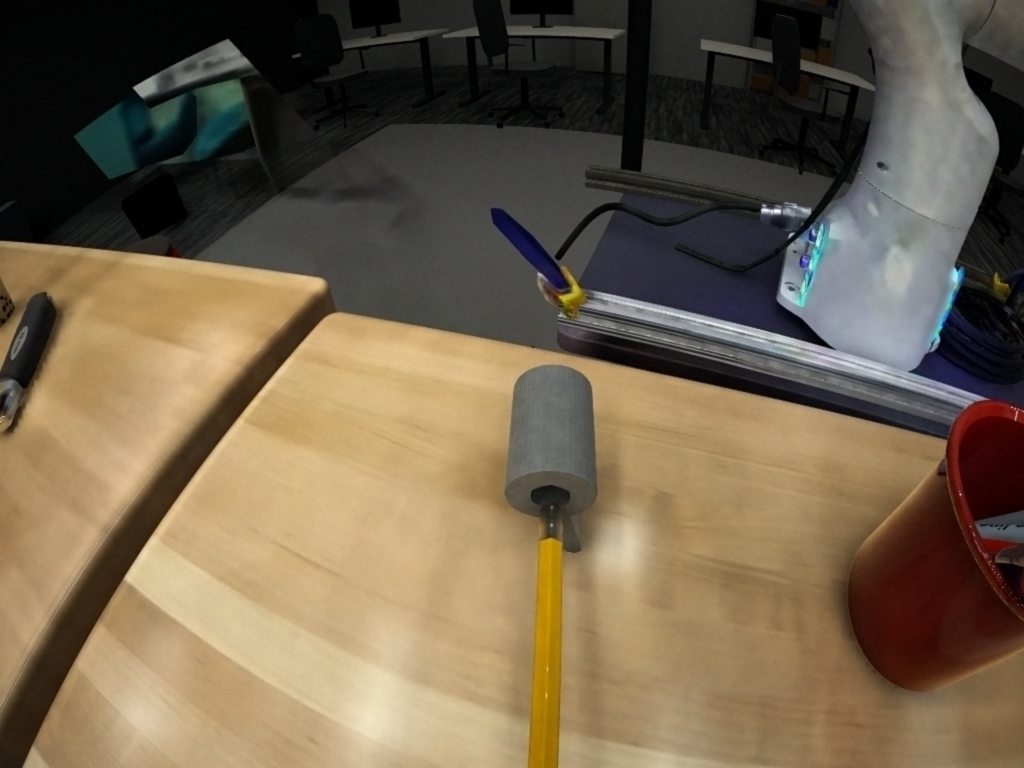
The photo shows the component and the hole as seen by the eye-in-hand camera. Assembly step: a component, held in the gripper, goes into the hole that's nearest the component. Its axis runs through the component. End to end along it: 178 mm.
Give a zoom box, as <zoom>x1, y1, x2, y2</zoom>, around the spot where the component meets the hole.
<zoom>470, 470, 630, 630</zoom>
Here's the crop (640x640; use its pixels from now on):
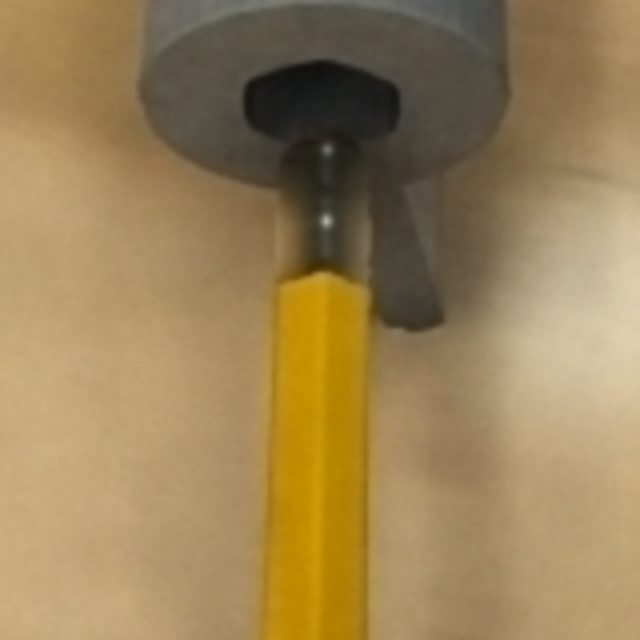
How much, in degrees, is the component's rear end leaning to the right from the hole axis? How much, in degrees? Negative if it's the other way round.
0
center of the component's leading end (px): (324,149)
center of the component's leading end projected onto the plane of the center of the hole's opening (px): (324,127)
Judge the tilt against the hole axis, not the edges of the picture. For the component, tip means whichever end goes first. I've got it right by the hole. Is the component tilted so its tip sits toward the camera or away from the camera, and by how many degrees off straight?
Tip away from the camera, 9°
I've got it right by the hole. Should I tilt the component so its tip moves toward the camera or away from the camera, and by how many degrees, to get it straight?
Tip toward the camera, 9°
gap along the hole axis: 2.1 mm
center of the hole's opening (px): (323,106)
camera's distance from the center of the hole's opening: 15.8 cm
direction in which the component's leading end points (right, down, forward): [0.07, -0.60, 0.80]
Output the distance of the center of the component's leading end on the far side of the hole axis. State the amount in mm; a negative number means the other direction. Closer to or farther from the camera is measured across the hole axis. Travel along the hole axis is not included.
3.3
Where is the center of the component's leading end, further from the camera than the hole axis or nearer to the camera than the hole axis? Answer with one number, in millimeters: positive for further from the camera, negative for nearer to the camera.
3.3
